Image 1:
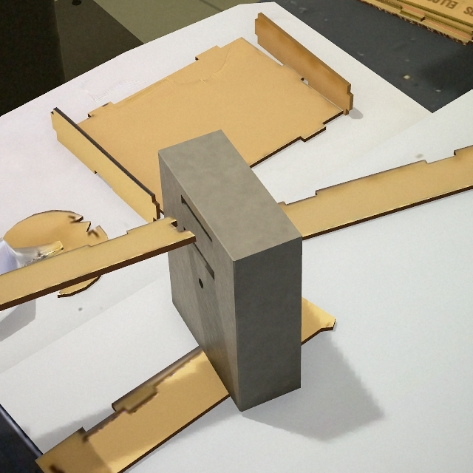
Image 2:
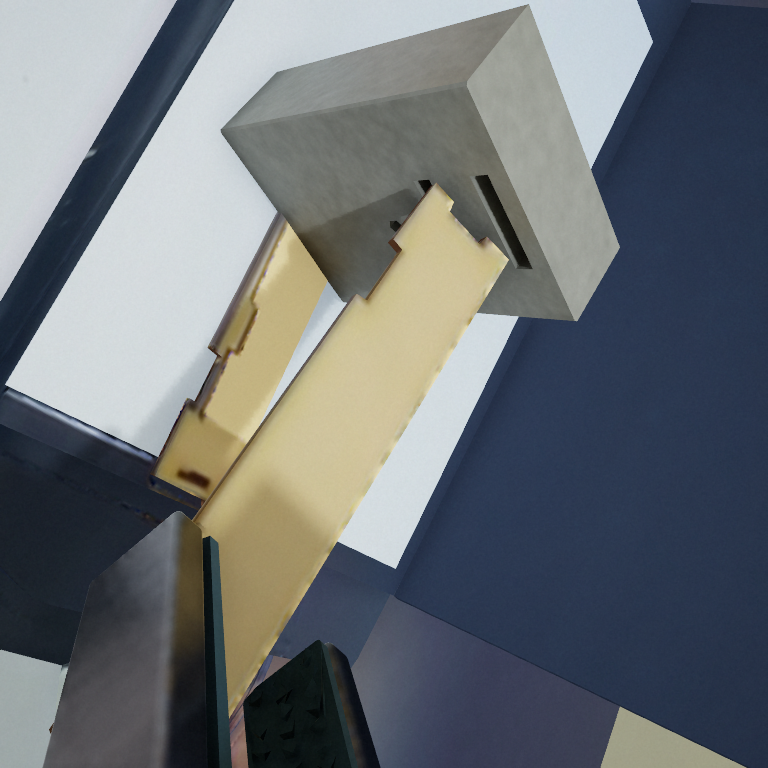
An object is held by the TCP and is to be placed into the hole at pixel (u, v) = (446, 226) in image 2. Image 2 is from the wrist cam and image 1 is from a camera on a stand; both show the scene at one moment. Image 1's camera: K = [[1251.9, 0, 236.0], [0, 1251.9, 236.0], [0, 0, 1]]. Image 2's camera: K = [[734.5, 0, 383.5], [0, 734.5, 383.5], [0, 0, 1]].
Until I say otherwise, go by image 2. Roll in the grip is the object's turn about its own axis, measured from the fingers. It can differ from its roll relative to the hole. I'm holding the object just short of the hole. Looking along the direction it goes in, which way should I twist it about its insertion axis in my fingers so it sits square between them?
Clockwise
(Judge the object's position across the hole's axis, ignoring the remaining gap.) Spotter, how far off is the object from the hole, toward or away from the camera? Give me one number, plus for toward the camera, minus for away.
+12 mm
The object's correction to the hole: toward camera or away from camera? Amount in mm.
Away from camera, 12 mm.
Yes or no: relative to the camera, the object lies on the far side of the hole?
No
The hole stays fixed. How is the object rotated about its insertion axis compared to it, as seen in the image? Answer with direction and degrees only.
counterclockwise 22 degrees
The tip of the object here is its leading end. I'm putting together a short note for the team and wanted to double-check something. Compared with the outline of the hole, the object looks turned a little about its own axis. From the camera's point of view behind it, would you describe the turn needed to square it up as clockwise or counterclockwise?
Clockwise
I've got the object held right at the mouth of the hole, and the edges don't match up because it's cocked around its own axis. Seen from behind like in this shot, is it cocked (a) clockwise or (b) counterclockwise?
b
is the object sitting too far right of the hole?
yes
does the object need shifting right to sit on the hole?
no
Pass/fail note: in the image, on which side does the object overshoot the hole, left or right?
Right
